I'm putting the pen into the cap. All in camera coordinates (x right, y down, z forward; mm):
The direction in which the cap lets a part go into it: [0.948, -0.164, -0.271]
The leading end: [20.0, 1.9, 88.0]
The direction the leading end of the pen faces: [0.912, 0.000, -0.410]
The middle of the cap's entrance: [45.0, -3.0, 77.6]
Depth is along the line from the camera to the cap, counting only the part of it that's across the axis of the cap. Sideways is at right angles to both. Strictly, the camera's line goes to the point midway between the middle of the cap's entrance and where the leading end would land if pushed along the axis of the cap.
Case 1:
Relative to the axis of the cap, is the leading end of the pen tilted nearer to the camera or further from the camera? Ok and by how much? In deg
8° nearer
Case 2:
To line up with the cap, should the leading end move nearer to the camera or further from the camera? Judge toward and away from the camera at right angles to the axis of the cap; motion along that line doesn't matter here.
nearer
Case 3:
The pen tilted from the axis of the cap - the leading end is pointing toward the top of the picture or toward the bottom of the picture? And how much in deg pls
9° down
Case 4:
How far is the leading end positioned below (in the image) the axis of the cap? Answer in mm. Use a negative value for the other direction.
0
